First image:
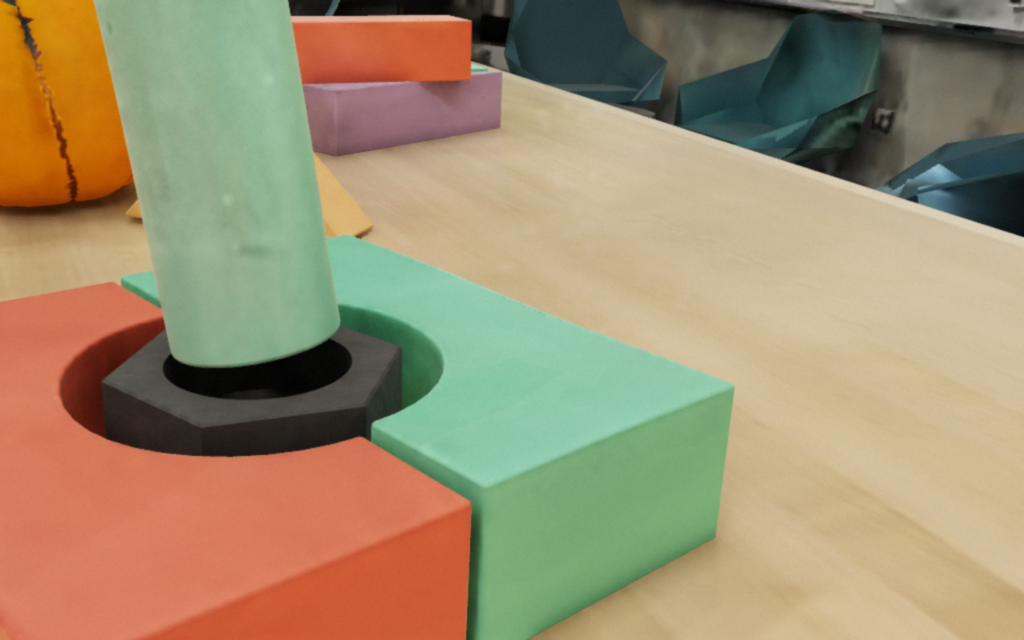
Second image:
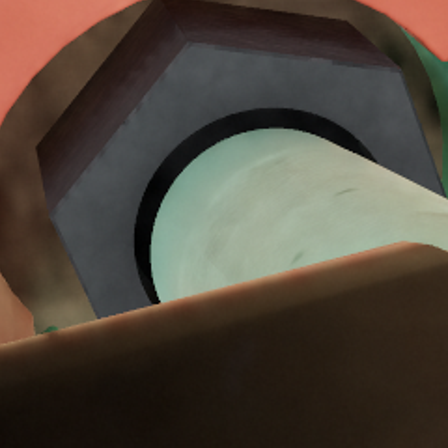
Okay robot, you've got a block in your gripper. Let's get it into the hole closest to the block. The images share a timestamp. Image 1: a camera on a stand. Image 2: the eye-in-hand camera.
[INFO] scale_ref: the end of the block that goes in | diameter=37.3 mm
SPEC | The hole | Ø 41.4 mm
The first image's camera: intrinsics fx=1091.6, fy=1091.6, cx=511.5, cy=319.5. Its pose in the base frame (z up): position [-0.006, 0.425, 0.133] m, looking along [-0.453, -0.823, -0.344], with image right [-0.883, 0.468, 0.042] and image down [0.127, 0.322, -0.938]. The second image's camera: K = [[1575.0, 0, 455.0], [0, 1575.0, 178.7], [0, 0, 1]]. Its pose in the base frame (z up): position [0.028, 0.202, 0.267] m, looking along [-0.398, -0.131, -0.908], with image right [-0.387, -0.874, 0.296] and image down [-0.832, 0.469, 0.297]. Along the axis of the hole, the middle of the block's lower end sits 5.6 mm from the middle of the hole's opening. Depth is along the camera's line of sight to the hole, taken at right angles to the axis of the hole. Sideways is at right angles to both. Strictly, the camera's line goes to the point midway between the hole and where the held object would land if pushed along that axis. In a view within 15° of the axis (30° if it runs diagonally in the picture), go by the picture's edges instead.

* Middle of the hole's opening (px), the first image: (259, 361)
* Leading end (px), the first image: (257, 339)
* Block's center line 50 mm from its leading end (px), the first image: (214, 114)
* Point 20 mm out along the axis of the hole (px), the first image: (255, 276)
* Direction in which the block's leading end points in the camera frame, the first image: [0.11, 0.94, 0.31]
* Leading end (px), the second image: (270, 247)
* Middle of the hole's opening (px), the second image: (267, 235)
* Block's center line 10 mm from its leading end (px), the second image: (285, 260)
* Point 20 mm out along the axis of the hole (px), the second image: (293, 281)
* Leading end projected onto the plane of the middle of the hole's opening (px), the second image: (263, 235)
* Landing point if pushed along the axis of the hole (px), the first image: (258, 362)

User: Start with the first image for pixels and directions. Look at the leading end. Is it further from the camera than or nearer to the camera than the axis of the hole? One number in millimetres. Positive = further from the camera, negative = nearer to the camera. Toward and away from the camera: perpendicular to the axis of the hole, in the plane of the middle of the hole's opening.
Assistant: -1

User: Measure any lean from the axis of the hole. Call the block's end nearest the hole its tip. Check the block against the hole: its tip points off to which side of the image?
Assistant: Right

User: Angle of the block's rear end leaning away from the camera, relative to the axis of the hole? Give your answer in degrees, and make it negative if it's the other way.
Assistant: 4

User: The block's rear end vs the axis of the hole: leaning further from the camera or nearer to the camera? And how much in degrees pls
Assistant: Further, 4 deg
